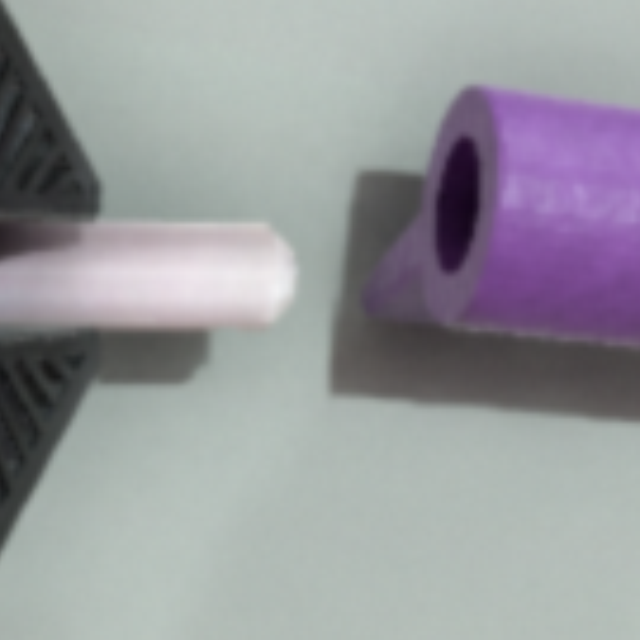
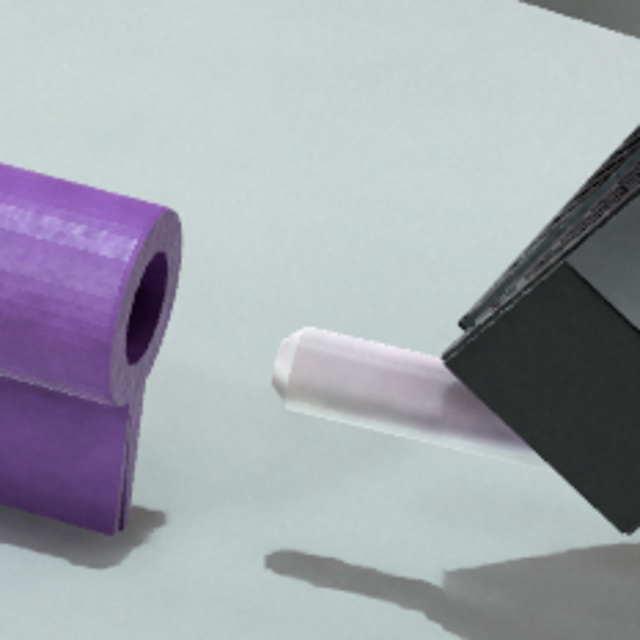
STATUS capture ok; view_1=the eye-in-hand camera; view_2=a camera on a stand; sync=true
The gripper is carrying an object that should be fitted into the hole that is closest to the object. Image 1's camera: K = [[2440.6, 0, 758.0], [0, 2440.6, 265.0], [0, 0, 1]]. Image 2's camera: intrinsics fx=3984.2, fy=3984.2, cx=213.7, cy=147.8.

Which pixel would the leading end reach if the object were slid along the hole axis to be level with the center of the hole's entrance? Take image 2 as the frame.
[162, 331]
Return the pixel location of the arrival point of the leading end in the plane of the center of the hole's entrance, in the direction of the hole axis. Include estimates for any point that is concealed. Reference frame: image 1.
[432, 293]
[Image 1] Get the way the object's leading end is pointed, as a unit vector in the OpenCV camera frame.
[0.90, 0.01, 0.43]
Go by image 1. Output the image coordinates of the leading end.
[288, 277]
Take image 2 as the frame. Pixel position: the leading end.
[278, 363]
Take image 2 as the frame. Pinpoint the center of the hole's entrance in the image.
[146, 308]
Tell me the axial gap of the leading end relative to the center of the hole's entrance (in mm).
12.9
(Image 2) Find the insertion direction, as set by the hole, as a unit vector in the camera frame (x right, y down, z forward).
[-0.94, -0.24, 0.25]
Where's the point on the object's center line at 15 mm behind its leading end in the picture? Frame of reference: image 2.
[418, 396]
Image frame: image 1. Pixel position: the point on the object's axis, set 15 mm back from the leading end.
[111, 275]
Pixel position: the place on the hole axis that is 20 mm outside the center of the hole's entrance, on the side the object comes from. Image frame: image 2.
[331, 358]
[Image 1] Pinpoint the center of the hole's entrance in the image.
[457, 205]
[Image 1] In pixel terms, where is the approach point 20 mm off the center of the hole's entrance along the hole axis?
[228, 175]
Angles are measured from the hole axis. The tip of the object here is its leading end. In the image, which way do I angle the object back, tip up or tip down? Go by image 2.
Tip up
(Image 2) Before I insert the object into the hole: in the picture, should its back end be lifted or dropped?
Dropped
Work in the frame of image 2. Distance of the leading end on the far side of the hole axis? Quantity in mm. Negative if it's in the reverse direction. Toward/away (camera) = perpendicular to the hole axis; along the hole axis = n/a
8.7
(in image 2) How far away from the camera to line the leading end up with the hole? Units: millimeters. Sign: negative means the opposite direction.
-8.7
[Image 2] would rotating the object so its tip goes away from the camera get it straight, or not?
yes
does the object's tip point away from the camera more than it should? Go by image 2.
no
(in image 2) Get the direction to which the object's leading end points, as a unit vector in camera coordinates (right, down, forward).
[-0.96, -0.22, 0.16]
